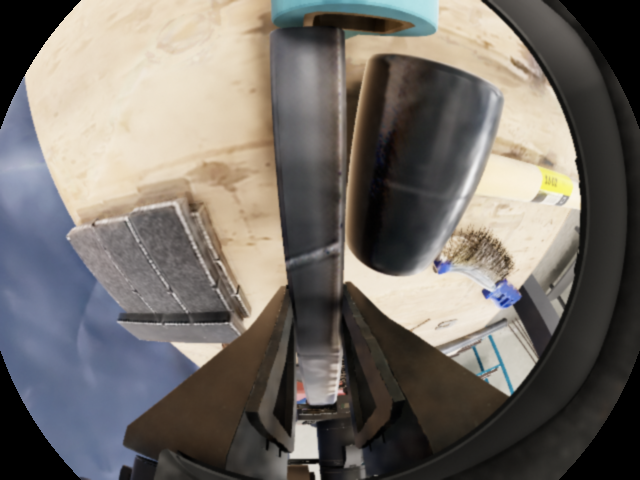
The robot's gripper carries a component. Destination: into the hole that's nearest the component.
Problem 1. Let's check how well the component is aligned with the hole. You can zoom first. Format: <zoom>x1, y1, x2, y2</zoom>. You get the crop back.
<zoom>130, 0, 470, 340</zoom>
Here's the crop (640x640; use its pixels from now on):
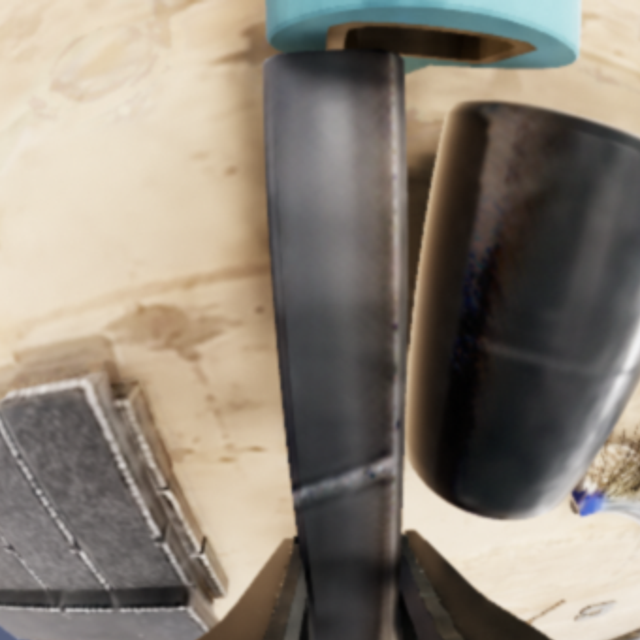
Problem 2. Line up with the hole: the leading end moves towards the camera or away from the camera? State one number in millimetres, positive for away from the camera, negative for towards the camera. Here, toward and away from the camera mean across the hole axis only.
-1.6
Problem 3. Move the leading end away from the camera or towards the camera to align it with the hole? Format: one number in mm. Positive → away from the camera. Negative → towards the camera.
-1.6
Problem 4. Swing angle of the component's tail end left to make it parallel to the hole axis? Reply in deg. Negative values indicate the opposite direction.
+2
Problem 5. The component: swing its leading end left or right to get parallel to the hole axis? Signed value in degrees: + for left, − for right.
-2
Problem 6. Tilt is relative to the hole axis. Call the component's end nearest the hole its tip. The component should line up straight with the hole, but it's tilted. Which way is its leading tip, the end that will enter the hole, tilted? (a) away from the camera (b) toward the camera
a
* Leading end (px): [333, 66]
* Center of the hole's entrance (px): [423, 44]
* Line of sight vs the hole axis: 78 degrees
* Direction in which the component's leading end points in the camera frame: [-0.02, -0.86, -0.50]
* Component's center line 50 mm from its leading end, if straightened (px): [339, 345]
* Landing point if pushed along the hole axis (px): [332, 45]
